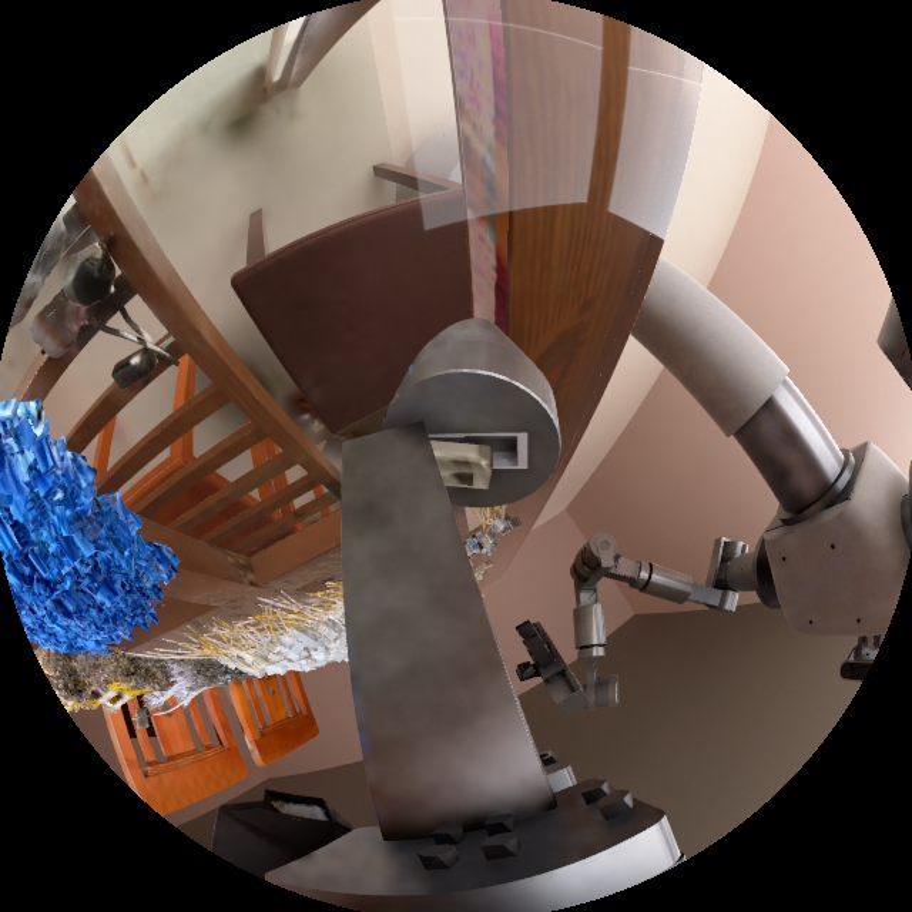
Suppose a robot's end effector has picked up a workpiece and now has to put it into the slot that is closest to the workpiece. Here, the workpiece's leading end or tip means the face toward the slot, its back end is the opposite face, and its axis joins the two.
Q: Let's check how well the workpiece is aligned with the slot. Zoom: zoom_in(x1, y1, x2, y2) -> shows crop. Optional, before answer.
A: zoom_in(300, 370, 580, 650)
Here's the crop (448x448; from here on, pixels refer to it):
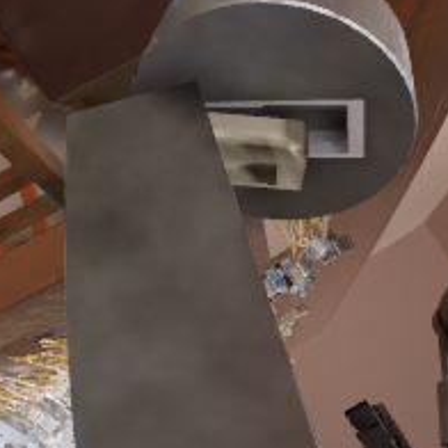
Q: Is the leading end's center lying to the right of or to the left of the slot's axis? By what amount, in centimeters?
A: 0.71 cm left
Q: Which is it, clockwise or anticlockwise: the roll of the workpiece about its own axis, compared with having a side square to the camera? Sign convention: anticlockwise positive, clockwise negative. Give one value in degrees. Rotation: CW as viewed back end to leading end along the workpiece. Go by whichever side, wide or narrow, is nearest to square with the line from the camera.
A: 4.2
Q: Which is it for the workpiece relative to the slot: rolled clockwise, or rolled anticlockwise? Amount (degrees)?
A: 11.5 deg clockwise
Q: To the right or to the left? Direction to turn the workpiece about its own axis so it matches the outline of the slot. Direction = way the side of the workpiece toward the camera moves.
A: left
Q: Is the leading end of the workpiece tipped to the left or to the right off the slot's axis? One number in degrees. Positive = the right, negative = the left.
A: -4.4
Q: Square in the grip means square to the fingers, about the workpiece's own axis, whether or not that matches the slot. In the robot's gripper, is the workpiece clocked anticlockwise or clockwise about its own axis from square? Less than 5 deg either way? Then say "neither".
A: clockwise
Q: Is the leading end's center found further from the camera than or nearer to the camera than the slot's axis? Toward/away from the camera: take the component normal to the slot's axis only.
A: further
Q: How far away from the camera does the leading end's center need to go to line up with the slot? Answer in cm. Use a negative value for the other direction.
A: -0.21
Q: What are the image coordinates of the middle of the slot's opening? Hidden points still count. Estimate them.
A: (270, 130)
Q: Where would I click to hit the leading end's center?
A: (230, 135)
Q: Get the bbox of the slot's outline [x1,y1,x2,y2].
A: [189, 105, 348, 153]
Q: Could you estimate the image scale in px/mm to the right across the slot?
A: 5.3
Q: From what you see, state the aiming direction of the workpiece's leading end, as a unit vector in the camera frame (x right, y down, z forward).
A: [0.07, -0.69, 0.72]
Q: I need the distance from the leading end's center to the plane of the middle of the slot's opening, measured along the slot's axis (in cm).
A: 0.14
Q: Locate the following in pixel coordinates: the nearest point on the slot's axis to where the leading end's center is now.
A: (269, 135)
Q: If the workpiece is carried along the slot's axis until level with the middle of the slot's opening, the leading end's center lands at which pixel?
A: (231, 130)
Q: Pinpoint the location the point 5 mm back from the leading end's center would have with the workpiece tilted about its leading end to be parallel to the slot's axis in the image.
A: (225, 154)
